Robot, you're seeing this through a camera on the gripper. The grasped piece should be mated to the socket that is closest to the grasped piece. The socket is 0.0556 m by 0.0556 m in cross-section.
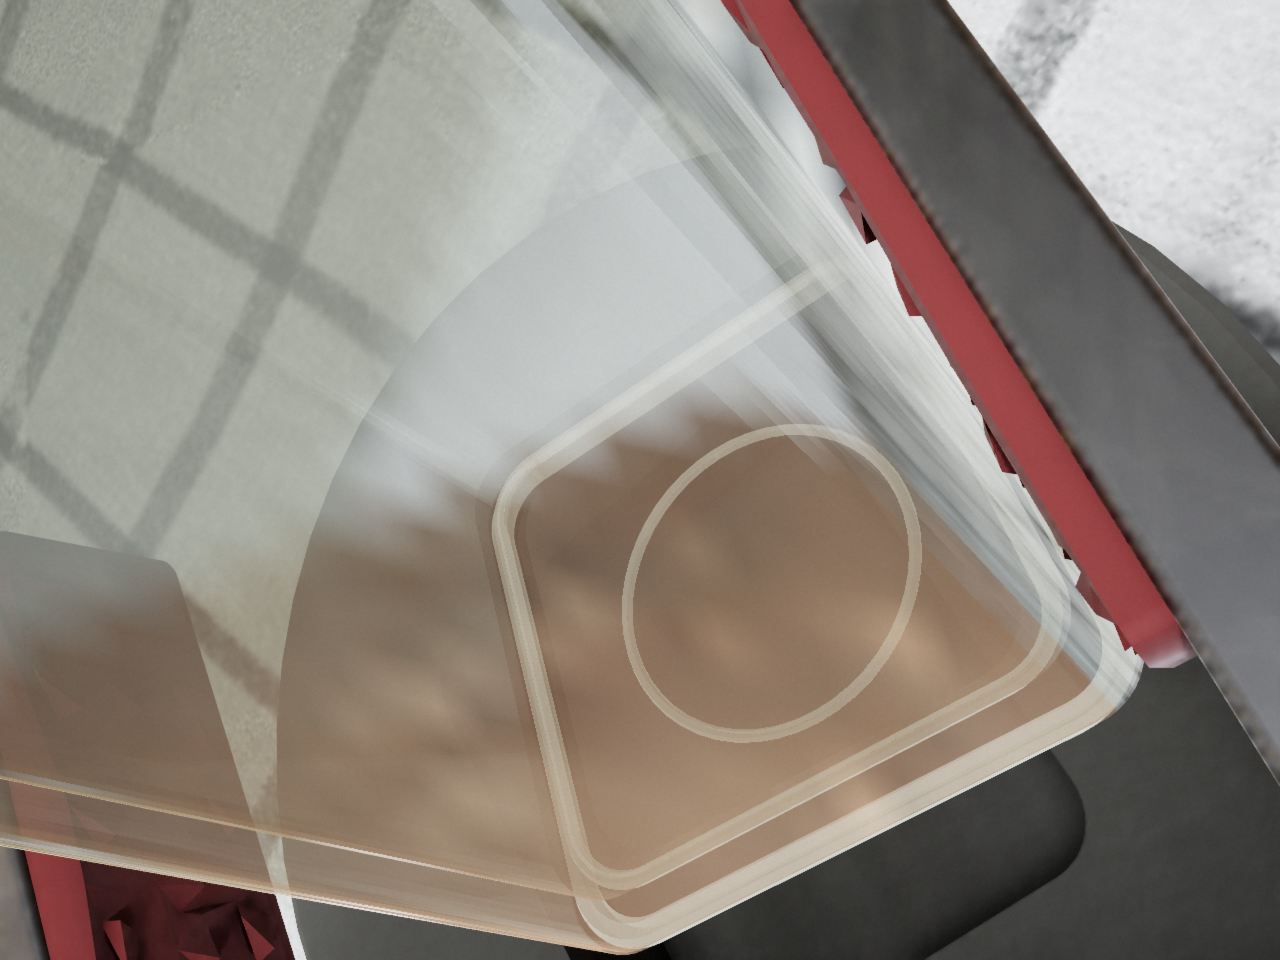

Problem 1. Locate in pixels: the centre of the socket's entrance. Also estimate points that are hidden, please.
[716, 740]
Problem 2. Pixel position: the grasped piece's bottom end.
[765, 577]
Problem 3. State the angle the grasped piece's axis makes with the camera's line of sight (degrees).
36
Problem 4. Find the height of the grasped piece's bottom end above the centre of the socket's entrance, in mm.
10.7
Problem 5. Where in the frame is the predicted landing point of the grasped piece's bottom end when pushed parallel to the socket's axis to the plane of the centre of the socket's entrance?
[811, 584]
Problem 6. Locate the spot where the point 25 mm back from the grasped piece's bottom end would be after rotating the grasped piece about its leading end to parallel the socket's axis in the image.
[624, 558]
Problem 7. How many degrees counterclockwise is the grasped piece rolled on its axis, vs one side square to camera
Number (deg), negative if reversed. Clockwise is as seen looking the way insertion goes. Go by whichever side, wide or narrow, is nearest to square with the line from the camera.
-28
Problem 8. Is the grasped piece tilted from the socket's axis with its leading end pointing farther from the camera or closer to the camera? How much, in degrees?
4° closer
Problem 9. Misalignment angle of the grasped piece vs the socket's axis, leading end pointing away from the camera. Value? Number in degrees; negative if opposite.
-4
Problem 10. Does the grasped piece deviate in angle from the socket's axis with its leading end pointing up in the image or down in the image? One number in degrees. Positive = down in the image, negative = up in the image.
17
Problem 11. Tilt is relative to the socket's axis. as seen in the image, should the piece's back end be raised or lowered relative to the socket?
it should be lowered.
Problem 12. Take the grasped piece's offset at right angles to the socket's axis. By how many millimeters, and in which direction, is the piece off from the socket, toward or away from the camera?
10.7 mm toward the camera
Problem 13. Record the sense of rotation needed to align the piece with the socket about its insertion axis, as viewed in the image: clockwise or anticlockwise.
anticlockwise
